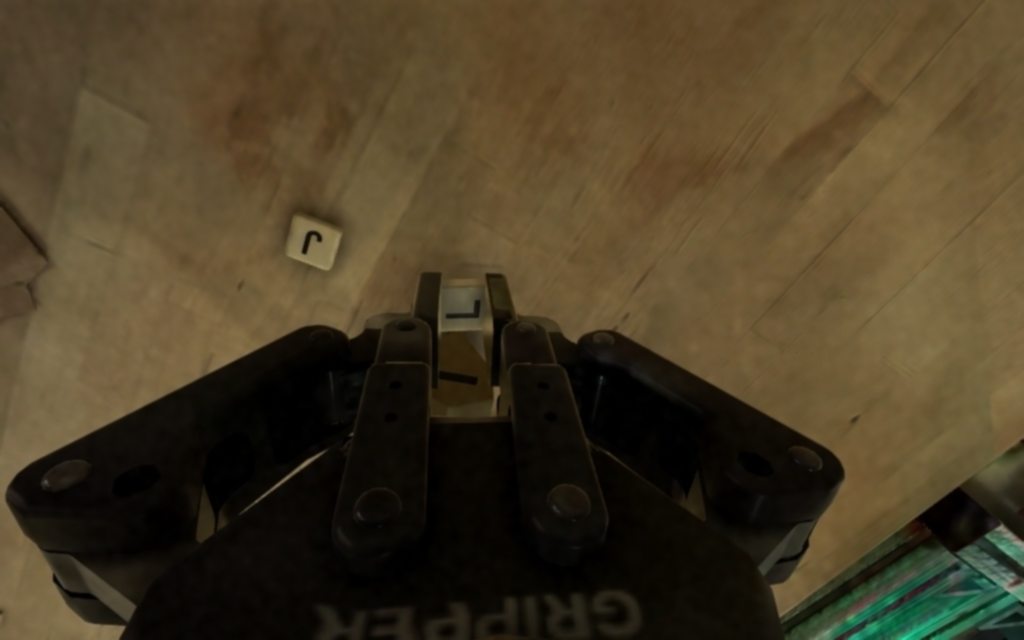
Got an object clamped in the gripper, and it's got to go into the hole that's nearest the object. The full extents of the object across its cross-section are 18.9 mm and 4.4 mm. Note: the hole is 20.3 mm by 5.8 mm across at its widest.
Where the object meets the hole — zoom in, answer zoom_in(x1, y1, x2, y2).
zoom_in(340, 210, 550, 420)
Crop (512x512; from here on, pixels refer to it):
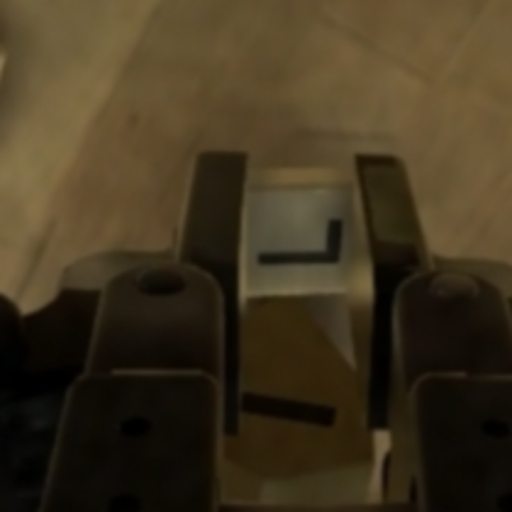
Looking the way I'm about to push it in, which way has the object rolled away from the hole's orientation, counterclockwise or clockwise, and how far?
Counterclockwise, 10°.
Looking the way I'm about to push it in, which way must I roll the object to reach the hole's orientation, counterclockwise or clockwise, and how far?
Clockwise, 10°.
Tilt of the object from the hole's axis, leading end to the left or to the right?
right
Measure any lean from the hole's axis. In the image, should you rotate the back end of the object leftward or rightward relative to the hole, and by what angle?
Rightward, 8°
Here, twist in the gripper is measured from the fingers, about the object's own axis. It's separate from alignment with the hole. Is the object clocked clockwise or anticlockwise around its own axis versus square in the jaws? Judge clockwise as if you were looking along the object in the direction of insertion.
anticlockwise
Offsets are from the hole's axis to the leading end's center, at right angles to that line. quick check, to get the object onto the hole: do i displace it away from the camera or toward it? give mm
away from the camera, 4.8 mm
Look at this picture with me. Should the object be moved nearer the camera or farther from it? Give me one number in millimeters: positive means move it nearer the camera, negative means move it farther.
-4.8 mm
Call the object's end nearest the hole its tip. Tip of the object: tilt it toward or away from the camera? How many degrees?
Toward, 11°
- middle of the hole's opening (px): (272, 406)
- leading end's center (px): (298, 287)
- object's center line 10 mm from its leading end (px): (300, 230)
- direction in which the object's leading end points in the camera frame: [-0.09, 0.80, 0.59]
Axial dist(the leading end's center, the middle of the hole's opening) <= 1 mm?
no
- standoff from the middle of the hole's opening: 24.0 mm
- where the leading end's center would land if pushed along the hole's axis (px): (269, 423)
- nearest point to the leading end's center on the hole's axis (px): (301, 273)
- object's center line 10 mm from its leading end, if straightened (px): (311, 225)
